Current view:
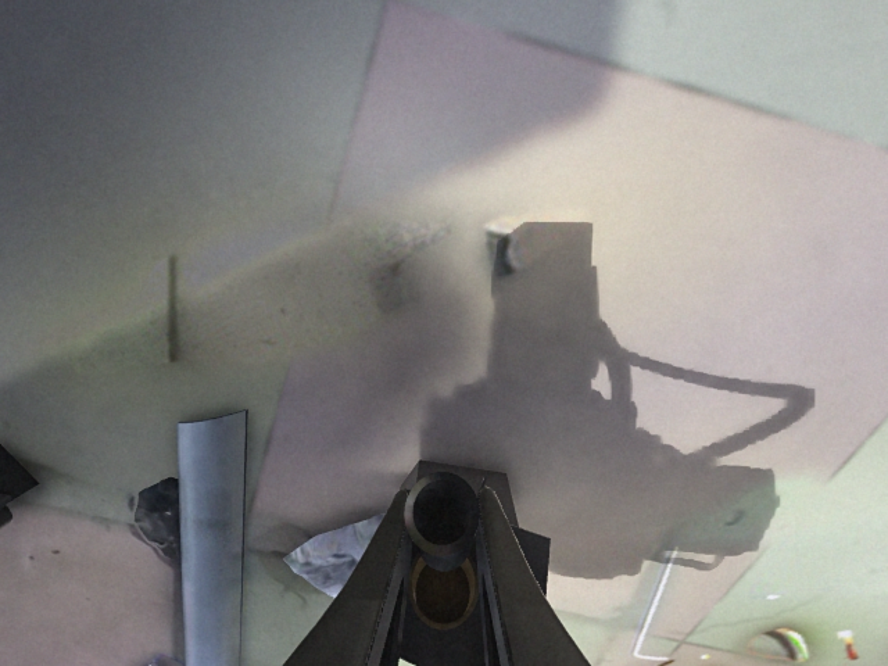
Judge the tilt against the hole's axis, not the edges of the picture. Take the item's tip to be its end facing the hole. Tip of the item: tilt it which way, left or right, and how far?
2.0° to the left

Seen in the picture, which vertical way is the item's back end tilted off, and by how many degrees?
Down, 3.2°

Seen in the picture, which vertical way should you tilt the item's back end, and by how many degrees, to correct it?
Up, 3.2°

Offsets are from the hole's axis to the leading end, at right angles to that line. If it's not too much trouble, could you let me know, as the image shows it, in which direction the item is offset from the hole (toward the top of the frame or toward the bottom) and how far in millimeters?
Toward the top of the frame, 11.3 mm

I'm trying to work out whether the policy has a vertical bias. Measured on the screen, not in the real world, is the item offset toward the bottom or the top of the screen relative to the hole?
Top

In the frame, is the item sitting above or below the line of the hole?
Above
